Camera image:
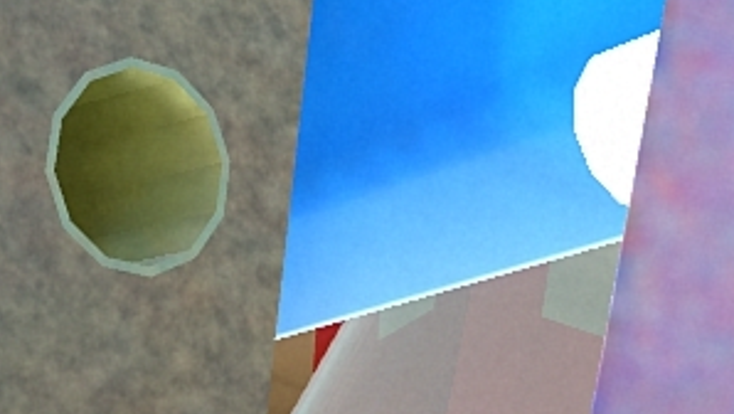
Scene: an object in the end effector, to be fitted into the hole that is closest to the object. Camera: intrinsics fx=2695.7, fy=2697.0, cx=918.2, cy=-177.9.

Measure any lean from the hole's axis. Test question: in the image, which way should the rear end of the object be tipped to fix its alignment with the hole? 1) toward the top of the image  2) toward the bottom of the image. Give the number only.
2
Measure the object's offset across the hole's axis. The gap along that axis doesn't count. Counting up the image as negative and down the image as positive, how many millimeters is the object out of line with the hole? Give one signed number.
+2.9 mm
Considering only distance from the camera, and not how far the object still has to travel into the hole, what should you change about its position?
Move it closer to the camera
